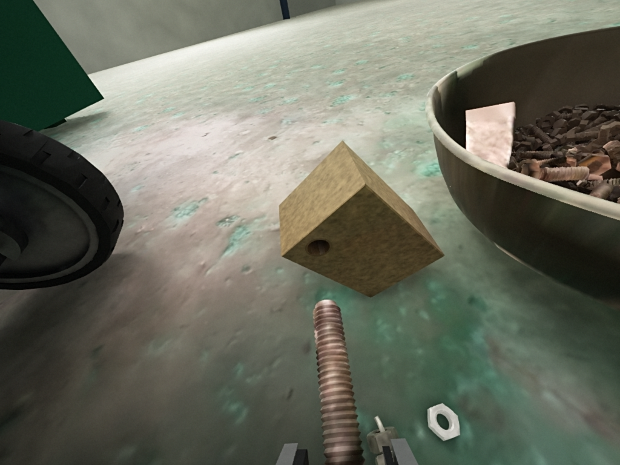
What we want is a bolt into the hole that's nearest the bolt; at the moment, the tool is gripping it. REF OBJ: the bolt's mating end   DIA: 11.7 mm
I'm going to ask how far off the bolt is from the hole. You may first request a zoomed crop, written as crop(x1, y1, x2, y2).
crop(190, 140, 440, 390)
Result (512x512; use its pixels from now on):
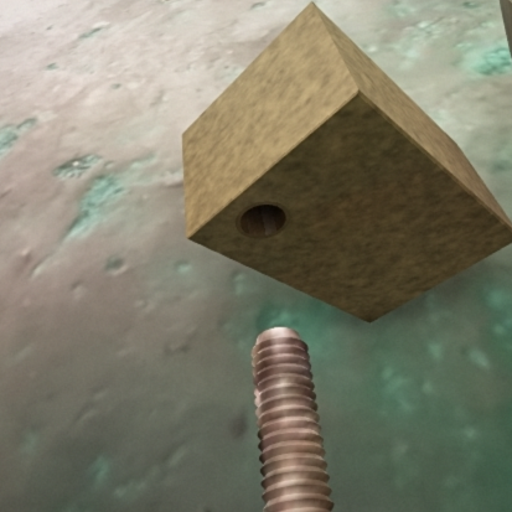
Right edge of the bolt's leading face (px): (301, 335)
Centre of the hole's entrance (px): (263, 220)
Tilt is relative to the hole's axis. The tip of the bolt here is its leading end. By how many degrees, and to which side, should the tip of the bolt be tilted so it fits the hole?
3° to the left
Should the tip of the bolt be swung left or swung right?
It should be swung left.
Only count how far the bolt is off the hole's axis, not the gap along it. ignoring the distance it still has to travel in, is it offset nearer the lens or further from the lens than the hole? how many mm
nearer the lens, 4 mm
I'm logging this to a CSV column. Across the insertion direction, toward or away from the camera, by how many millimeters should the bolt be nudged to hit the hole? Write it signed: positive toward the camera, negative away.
-4
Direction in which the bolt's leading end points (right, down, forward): [-0.06, -0.70, 0.71]
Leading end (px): (278, 338)
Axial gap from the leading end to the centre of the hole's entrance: 36 mm
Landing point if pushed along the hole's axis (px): (254, 212)
